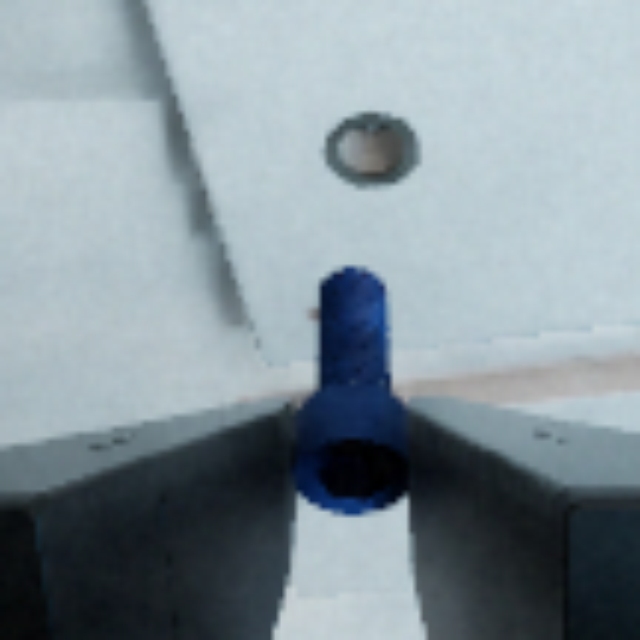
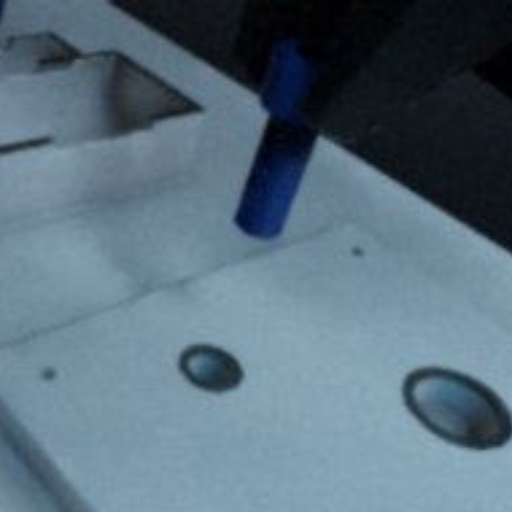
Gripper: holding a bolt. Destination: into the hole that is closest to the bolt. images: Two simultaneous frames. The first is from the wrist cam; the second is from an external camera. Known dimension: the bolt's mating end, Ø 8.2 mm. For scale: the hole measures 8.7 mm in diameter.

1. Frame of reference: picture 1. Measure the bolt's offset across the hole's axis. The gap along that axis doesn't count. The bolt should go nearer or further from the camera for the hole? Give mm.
Further, 2 mm.
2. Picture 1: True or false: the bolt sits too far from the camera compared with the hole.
False
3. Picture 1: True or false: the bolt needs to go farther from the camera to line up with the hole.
True
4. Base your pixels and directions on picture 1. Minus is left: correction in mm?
2 mm
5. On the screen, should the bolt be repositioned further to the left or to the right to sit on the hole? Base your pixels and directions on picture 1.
It should be repositioned further to the right.
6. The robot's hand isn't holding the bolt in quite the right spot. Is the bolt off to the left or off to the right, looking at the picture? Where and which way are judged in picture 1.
It's off to the left.
